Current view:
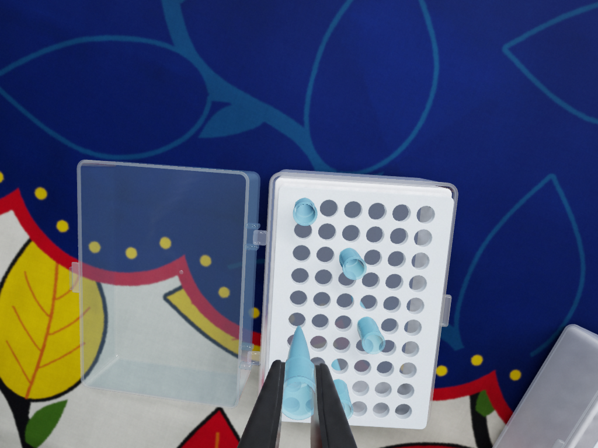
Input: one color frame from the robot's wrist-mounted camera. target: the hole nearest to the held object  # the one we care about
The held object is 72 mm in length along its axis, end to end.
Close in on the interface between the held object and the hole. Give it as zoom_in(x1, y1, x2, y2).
zoom_in(240, 260, 360, 380)
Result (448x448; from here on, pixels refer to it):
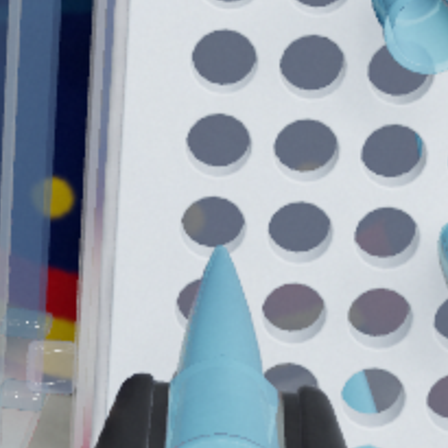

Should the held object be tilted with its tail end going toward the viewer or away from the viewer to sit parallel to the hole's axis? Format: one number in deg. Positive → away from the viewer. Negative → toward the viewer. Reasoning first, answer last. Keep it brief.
If it were straight, the held object would be seen about 23° from end-on
It's seen about 13° from end-on
Its tail end leans 23 - 13 = 10° toward the viewer, so its leading end points away from the viewer
=> 10

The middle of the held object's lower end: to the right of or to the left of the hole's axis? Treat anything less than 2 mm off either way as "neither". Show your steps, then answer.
Leading end at (220, 252), hole at (218, 146)
Gap along the axis ≈ 32.6 mm
Pushed straight in, it lands at (219, 145)
Its miss has a component of 1.6 px to the right
Scale that way ≈ 8.31 px/mm
Offset = 1.6 / 8.31 = 0.2 mm
=> neither
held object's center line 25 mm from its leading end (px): (220, 317)
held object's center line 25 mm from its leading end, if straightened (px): (220, 364)
